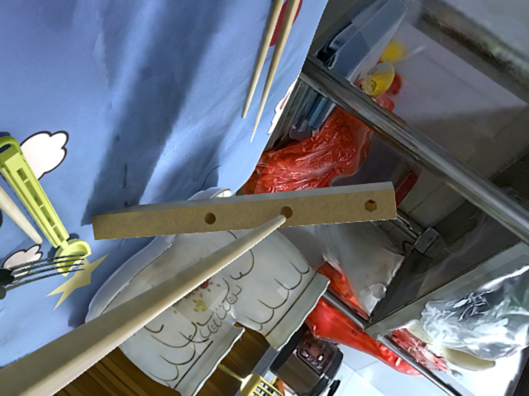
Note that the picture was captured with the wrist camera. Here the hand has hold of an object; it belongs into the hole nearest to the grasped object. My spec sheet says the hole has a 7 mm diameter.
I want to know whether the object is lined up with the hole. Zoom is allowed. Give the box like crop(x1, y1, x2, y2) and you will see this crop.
crop(230, 180, 330, 280)
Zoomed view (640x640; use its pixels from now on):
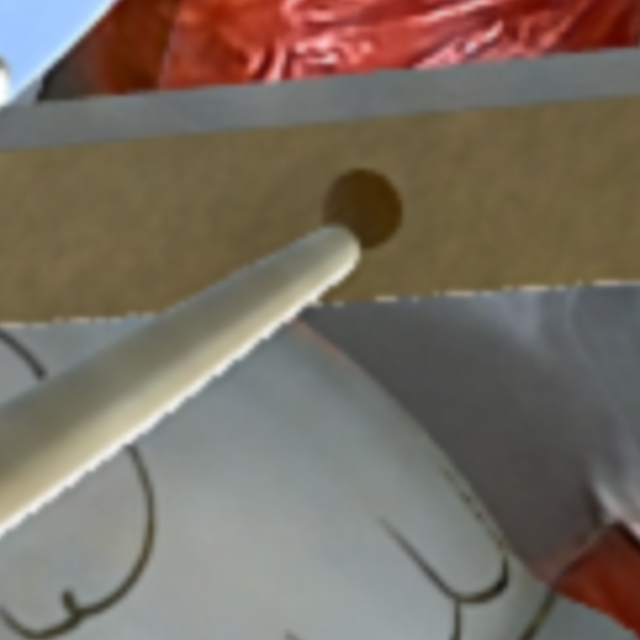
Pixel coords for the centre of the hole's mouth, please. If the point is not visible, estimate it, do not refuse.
(362, 209)
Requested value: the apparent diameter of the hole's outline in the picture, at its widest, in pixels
81
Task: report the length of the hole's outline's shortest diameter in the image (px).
77
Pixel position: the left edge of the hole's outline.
(322, 208)
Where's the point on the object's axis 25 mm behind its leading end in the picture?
(245, 307)
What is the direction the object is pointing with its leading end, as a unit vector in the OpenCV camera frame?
[0.31, -0.13, 0.94]
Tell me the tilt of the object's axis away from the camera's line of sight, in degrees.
18
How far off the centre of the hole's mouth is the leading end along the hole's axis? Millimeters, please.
Can't tell exactly from nearly end-on: probably 6 to 32 mm. A side view would settle it.
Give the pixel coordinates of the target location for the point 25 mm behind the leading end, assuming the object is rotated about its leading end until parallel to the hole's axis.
(263, 300)
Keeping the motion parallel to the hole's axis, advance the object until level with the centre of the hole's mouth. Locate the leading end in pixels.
(399, 205)
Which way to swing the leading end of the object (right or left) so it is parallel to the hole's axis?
left
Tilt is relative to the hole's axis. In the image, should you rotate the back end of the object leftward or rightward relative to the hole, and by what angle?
Rightward, 3°
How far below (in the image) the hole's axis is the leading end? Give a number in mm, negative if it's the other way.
-0.5
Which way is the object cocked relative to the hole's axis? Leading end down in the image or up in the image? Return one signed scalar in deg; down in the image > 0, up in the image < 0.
-1
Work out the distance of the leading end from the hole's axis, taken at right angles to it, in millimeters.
3.4
